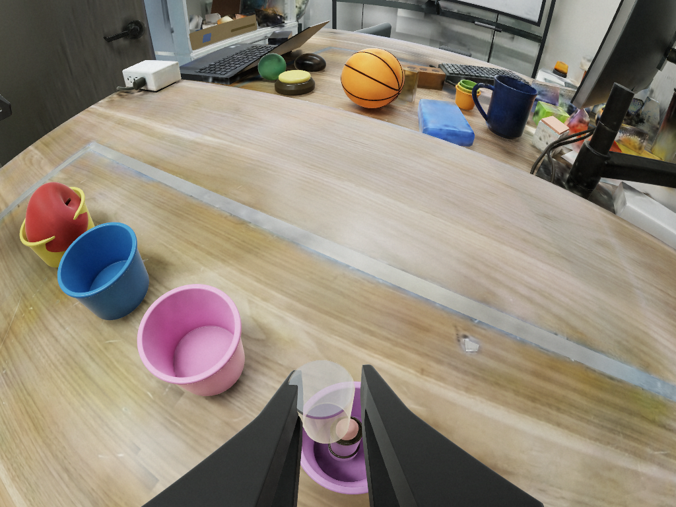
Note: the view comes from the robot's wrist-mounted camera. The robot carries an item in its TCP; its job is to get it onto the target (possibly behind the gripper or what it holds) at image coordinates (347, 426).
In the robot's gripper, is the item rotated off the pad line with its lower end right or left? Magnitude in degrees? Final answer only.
0°
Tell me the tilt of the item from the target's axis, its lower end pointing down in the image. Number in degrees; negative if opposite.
-2
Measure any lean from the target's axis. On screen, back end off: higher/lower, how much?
Lower, 2°
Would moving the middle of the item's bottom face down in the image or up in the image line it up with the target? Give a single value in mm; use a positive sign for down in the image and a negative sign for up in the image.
+1.1
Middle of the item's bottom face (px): (326,423)
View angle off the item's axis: 10°
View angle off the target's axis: 13°
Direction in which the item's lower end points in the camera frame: [-0.02, 0.63, 0.78]
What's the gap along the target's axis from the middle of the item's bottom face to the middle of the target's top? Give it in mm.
Can't tell exactly when looking along the axis: probably 0 to 12 mm. A look from the side would settle it.
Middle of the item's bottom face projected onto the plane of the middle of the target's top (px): (326,423)
